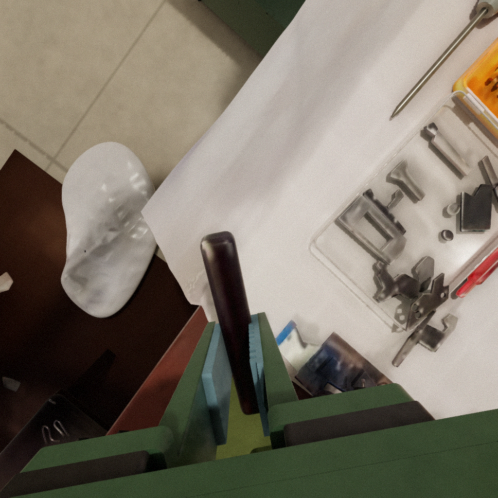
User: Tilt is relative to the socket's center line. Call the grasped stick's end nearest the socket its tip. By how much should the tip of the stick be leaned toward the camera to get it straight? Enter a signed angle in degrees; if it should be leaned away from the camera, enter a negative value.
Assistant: 16°

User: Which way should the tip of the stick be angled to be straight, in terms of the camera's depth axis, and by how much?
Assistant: Toward the camera, 16°

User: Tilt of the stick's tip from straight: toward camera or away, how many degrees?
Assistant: Away, 16°

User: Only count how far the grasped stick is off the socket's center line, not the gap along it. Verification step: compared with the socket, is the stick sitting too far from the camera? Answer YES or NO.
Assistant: YES
